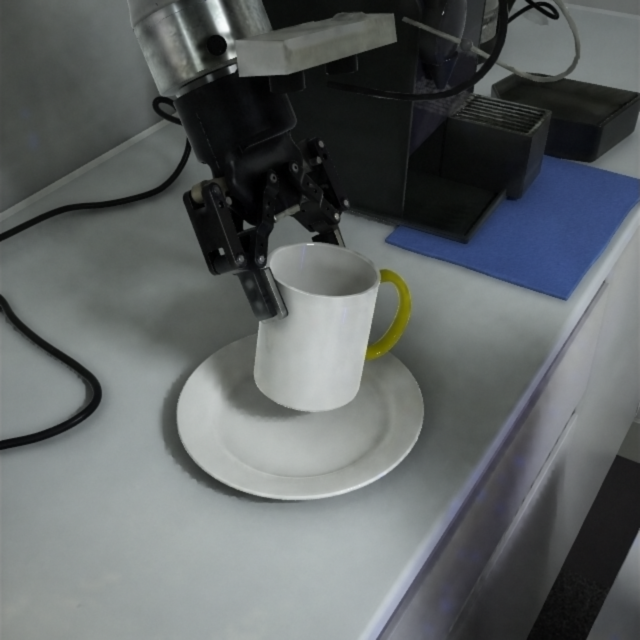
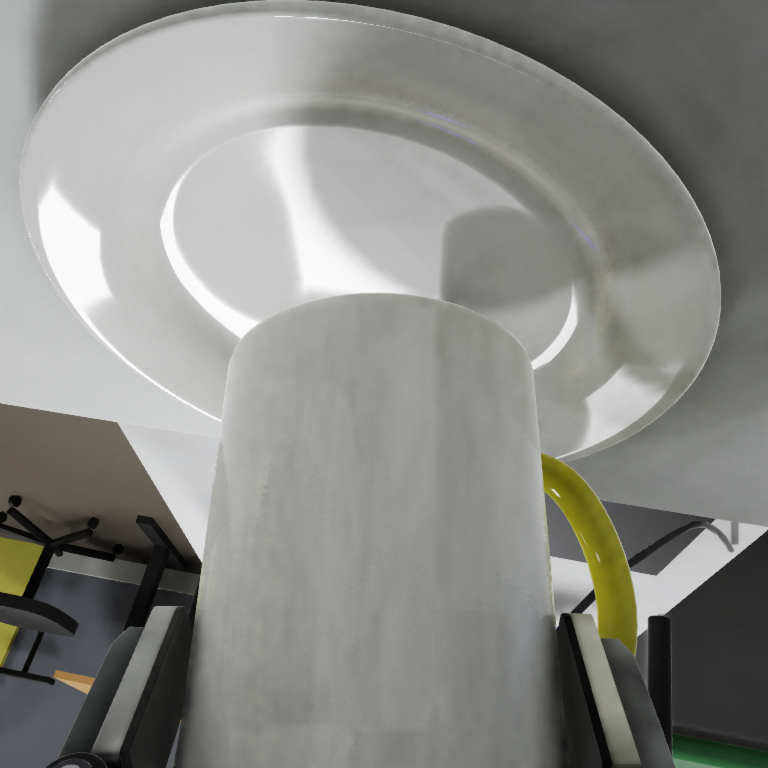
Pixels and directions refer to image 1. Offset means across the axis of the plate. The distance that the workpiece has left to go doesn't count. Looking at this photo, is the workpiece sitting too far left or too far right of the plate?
It's sitting too far right.
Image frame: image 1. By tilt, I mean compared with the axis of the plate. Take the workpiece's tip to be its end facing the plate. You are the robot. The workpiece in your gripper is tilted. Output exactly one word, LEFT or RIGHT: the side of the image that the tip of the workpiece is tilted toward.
LEFT
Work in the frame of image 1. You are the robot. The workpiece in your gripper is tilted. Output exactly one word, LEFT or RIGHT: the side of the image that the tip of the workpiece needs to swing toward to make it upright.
RIGHT
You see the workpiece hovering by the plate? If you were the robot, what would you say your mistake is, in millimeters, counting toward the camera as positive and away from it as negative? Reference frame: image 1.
-8.1 mm
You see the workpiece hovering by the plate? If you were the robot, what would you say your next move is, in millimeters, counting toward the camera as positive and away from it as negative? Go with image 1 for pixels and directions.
+8.1 mm
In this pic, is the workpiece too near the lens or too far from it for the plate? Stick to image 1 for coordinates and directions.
Too far
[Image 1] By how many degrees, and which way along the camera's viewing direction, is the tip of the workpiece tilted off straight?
6.2° toward the camera
